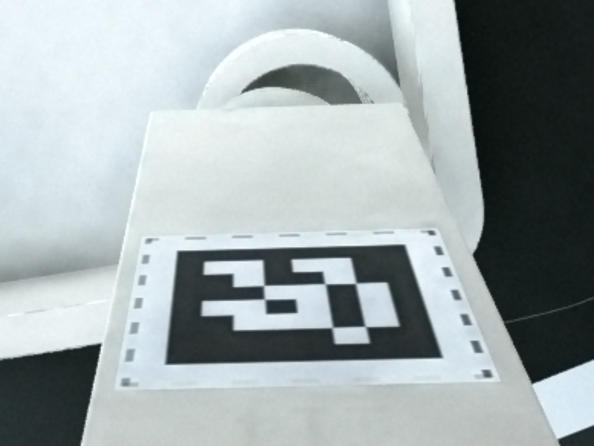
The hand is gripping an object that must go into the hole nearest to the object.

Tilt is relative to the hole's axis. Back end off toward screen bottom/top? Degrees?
Toward screen bottom, 12.2°

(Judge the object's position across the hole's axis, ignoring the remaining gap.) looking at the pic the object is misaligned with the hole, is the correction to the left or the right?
to the right

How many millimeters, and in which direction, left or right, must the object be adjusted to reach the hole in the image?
4.4 mm, right
